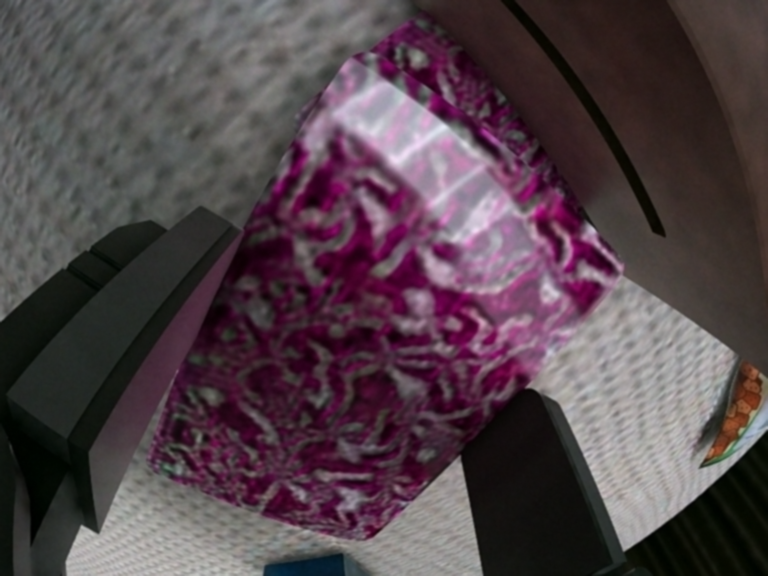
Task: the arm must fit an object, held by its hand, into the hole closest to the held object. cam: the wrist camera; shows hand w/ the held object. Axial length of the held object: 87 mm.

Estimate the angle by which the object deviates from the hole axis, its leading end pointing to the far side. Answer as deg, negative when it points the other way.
-2
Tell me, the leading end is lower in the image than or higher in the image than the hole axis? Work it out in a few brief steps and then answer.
Leading end at [525, 163], hole at [580, 89]
Gap along the axis ≈ 13.7 mm
Pushed straight in, it lands at [584, 109]
Its miss has a component of 17.2 px toward the bottom of the picture
Scale that way ≈ 6.84 px/mm
Offset = 17.2 / 6.84 = 2.5 mm
So: lower
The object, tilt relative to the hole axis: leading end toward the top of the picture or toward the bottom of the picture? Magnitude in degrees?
up, 12°
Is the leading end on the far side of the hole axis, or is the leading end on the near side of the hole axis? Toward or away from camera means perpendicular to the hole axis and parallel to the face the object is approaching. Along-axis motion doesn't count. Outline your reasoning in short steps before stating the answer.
Leading end at [525, 163], hole at [580, 89]
Gap along the axis ≈ 13.7 mm
Pushed straight in, it lands at [584, 109]
Its miss has a component of 11.2 px to the far side
Scale that way ≈ 3.11 px/mm
Offset = 11.2 / 3.11 = 3.6 mm
So: far side
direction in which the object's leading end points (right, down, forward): [0.55, -0.80, -0.24]
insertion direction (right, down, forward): [0.71, -0.67, -0.22]
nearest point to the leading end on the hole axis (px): [518, 145]
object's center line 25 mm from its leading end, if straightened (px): [401, 279]
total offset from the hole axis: 4.4 mm
